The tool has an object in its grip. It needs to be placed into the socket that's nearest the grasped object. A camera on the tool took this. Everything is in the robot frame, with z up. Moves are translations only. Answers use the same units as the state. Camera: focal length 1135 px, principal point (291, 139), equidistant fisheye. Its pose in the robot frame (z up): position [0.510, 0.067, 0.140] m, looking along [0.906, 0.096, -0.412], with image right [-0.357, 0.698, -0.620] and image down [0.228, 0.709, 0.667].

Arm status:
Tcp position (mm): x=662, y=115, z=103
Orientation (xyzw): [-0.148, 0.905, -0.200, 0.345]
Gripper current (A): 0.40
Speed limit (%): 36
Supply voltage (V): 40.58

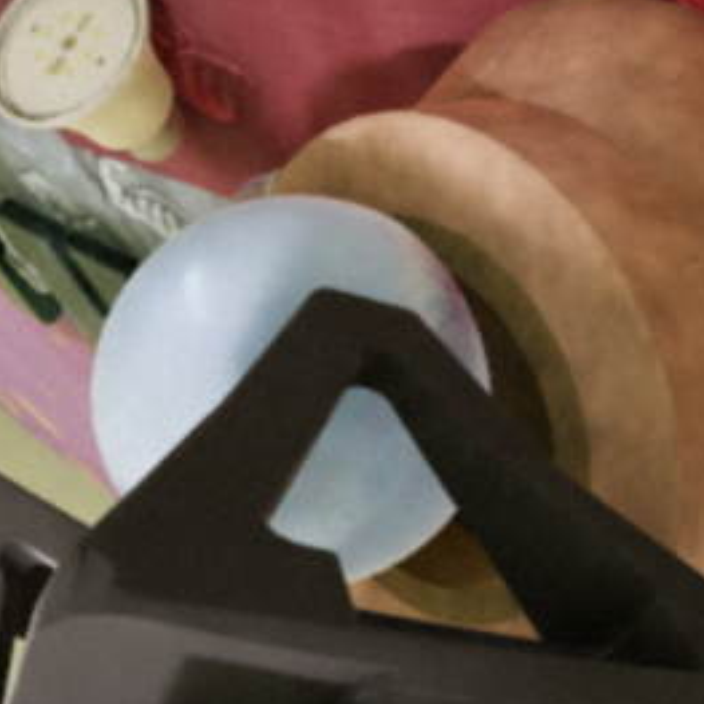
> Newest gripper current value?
0.40 A
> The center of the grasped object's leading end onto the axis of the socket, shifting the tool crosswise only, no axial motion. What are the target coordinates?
x=669, y=125, z=111
